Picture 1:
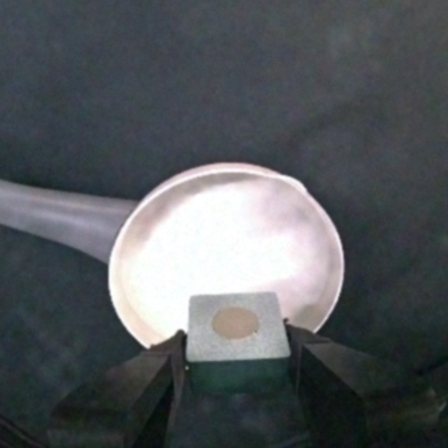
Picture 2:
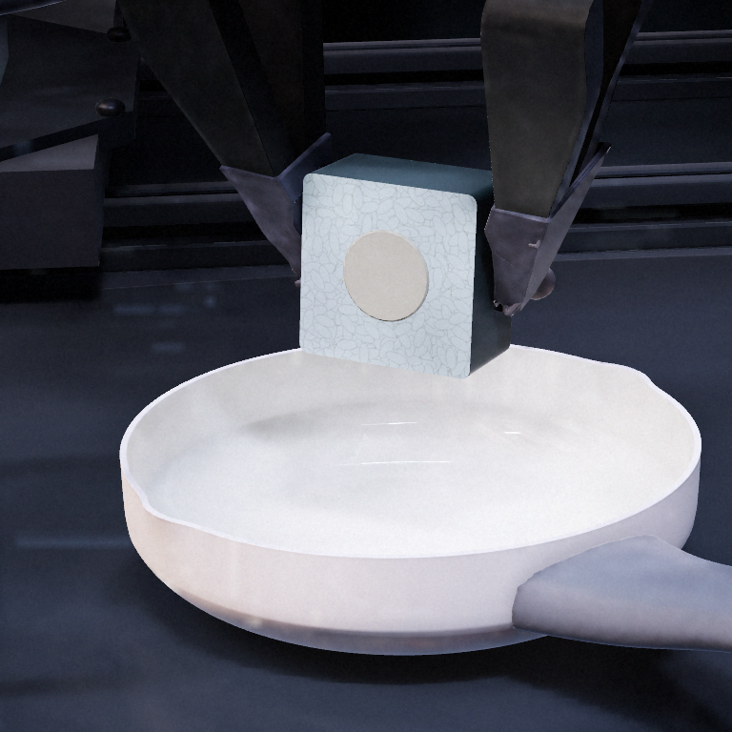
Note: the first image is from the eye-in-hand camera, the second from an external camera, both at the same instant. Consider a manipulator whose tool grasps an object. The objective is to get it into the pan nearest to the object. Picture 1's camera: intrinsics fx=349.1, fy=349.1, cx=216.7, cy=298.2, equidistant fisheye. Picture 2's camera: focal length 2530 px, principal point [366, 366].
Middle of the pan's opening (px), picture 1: [230, 288]
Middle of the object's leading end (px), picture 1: [233, 311]
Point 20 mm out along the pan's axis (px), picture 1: [233, 314]
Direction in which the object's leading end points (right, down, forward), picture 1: [-0.02, -0.64, 0.77]
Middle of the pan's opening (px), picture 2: [405, 437]
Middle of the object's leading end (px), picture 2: [405, 352]
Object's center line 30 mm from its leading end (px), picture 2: [410, 206]
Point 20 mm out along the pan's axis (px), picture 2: [404, 344]
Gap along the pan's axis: 18 mm
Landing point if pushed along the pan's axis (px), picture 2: [406, 437]
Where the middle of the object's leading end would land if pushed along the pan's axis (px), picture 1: [230, 288]
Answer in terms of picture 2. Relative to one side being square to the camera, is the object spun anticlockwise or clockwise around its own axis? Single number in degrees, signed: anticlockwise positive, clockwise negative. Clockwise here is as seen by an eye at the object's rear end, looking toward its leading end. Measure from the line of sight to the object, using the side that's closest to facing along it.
-24
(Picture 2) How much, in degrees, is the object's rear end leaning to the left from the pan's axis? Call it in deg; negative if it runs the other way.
-3
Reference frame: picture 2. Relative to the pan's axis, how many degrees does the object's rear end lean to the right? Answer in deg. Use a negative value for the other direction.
3
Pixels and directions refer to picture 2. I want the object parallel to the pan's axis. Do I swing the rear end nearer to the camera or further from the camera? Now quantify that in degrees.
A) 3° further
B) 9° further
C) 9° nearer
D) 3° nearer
D
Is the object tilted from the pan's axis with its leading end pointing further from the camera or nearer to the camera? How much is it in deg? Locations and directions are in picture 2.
Nearer, 3°
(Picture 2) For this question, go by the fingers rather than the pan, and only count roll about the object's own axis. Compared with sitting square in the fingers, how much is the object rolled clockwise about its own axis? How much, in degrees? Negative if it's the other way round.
1
